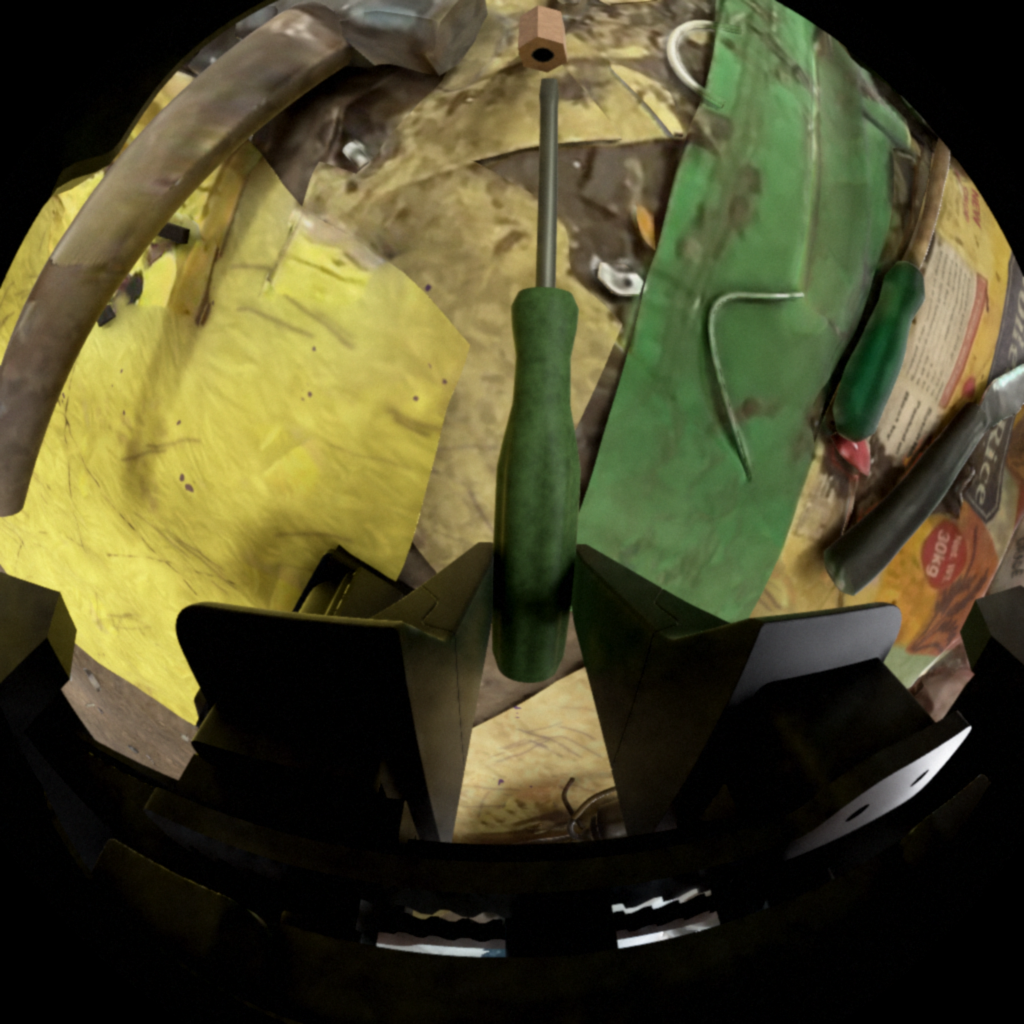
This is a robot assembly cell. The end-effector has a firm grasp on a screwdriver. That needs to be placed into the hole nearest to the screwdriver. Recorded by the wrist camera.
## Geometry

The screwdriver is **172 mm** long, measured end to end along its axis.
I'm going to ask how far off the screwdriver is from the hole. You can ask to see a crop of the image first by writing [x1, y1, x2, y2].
[480, 10, 620, 150]
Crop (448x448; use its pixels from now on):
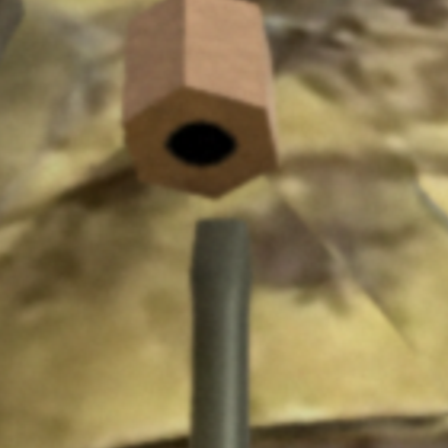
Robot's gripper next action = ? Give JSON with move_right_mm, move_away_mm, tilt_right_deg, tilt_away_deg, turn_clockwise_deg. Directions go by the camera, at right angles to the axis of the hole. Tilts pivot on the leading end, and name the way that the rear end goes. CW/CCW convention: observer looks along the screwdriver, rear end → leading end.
{"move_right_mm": -1.8, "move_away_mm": 3.7, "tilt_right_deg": 1, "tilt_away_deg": -11, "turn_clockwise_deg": 0}
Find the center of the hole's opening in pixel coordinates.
(201, 144)
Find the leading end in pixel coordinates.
(221, 220)
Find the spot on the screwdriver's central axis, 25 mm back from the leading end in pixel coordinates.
(219, 409)
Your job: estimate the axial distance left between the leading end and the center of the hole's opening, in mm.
22 mm
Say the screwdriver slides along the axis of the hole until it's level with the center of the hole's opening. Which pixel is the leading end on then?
(218, 117)
